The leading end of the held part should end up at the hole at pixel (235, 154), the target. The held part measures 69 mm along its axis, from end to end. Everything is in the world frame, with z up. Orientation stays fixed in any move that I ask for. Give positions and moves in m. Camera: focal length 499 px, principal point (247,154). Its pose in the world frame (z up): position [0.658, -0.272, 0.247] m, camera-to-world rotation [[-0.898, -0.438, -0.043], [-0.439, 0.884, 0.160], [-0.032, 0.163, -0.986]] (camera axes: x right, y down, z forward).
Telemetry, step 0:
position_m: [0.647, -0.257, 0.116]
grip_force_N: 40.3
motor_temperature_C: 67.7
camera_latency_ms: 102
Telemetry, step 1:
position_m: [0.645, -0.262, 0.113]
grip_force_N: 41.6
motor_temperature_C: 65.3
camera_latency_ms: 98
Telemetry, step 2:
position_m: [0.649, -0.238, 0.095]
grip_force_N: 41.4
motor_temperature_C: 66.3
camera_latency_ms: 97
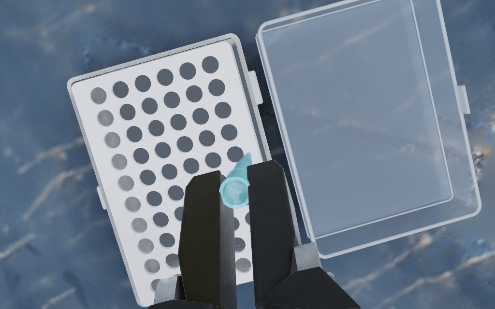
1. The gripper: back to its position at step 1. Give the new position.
[0.645, -0.262, 0.113]
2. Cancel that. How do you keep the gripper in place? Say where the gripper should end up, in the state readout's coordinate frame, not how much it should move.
[0.649, -0.238, 0.095]
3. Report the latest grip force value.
41.4 N
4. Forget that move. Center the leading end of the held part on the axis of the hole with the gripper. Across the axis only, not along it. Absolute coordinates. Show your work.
Now at [0.649, -0.238, 0.095]
Move by [0.005, 0.006, 0.000]
x: 0.649 + 0.005 = 0.654
y: -0.238 + 0.006 = -0.232
z: 0.095 + 0.000 = 0.095
Final answer: [0.654, -0.232, 0.095]
